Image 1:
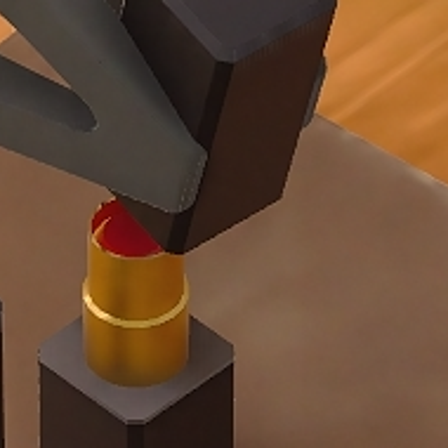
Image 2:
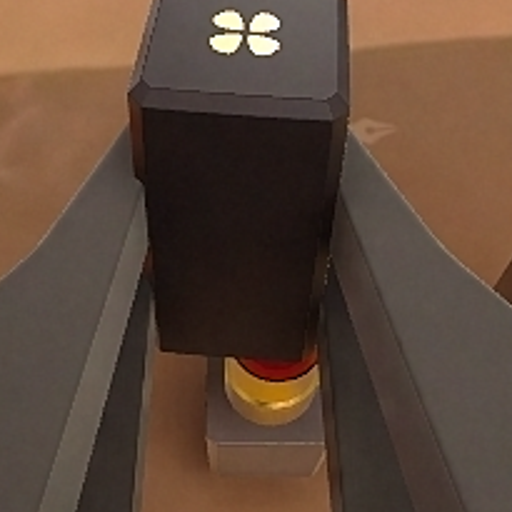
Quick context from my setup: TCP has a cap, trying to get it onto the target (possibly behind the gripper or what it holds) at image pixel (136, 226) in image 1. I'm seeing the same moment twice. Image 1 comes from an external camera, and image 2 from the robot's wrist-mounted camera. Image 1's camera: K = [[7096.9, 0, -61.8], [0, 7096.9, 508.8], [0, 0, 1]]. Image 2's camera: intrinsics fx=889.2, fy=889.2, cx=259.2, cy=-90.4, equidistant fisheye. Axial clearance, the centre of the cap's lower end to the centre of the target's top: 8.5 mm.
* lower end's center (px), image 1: [183, 174]
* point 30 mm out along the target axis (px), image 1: [135, 62]
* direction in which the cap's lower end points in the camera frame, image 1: [-0.13, 0.55, 0.82]
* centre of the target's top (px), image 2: [277, 338]
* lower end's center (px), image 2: [237, 292]
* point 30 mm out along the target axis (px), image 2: [289, 251]
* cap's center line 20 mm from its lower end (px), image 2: [240, 194]
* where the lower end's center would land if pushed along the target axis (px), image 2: [237, 314]
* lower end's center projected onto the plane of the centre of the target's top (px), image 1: [183, 220]
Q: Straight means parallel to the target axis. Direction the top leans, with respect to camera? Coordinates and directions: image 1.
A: Toward the camera.
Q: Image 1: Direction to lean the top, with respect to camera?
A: Away from the camera.
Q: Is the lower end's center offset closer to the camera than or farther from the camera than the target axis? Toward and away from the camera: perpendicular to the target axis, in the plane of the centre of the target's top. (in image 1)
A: farther
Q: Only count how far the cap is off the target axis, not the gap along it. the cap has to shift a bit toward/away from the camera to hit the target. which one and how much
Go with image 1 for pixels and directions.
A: toward, 1.3 mm
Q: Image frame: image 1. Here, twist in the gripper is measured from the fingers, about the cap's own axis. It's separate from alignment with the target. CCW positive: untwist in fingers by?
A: +4.9°
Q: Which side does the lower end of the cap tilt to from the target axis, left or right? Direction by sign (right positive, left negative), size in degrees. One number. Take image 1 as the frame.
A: -8.9
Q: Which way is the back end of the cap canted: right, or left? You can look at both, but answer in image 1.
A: It's canted right.
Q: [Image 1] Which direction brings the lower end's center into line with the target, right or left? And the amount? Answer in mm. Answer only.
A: 6.4 mm left
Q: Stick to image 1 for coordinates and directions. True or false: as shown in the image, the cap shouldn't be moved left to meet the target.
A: False
